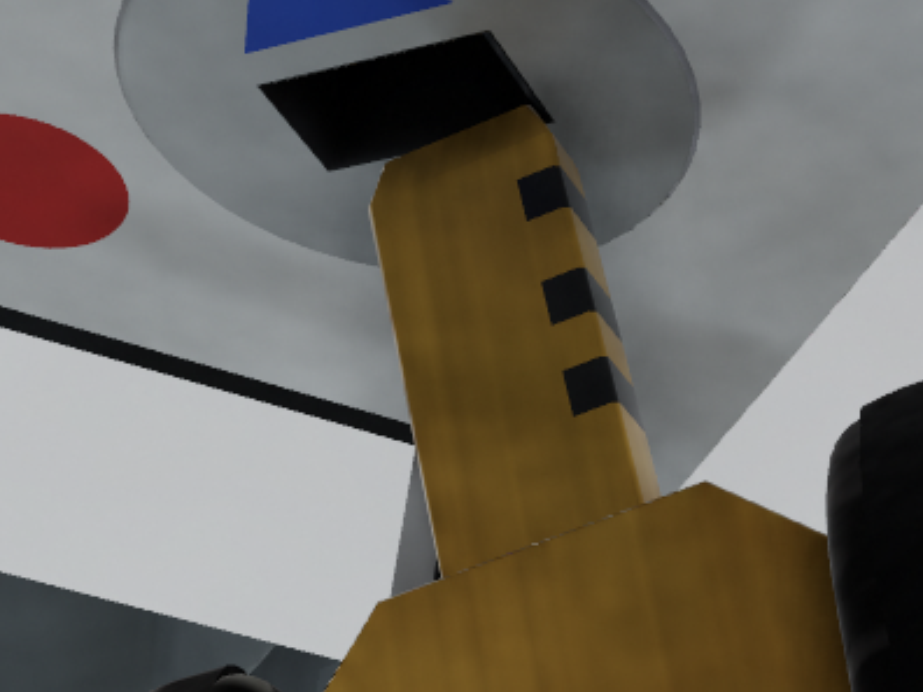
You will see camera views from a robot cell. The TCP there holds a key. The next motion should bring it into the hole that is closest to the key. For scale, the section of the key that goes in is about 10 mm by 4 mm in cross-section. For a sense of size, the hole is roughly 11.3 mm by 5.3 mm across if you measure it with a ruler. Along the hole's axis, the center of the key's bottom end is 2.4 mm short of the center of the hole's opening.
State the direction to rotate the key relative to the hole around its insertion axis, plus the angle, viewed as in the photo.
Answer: counterclockwise, 4°
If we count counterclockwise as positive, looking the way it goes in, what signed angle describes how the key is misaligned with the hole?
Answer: -4°
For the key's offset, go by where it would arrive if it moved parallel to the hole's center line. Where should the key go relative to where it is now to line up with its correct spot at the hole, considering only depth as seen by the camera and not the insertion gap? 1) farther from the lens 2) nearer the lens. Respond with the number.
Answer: 1
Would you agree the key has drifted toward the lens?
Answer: Yes
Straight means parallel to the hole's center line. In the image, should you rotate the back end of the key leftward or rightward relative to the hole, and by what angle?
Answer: Leftward, 18°
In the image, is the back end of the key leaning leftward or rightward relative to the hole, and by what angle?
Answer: Rightward, 18°
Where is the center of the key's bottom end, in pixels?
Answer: (462, 140)
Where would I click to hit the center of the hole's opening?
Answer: (405, 103)
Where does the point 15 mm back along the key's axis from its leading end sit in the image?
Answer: (519, 392)
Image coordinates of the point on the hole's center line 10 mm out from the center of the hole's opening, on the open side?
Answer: (375, 262)
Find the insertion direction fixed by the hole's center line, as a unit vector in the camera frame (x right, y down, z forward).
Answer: [0.11, -0.82, 0.56]
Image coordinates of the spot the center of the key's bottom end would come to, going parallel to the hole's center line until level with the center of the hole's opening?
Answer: (468, 104)
